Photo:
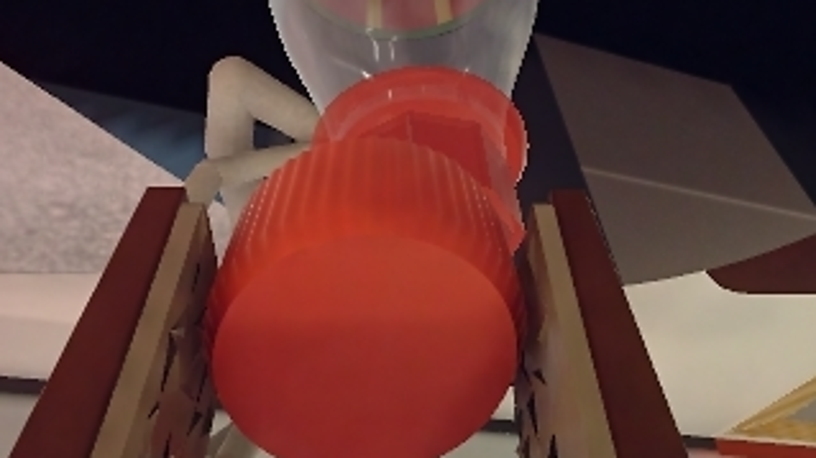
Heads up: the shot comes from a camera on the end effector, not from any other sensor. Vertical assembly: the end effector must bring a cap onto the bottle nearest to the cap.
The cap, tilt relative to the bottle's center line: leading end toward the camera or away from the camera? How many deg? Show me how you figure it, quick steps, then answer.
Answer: If it were straight, the cap would be seen about 52° from end-on
It's seen about 35° from end-on
Its back end leans 52 - 35 = 17° toward the camera, so its leading end points away from the camera
So: 17 deg away
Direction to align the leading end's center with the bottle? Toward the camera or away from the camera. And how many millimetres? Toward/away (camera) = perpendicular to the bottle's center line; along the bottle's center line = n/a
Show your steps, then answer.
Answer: Leading end at (370, 258), bottle at (427, 246)
Gap along the axis ≈ 6.6 mm
Pushed straight on, it lands at (370, 214)
Its miss has a component of 36.0 px toward the camera
Scale that way ≈ 5.38 px/mm
Offset = 36.0 / 5.38 = 6.7 mm
So: 6.7 mm away
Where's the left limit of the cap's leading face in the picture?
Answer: (231, 268)
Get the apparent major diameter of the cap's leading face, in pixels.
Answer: 273
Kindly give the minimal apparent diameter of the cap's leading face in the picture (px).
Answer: 229
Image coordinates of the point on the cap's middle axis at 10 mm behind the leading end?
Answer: (369, 319)
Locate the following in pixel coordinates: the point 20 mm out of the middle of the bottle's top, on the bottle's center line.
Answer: (440, 401)
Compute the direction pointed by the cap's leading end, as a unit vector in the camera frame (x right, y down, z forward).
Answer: [-0.11, -0.33, 0.94]
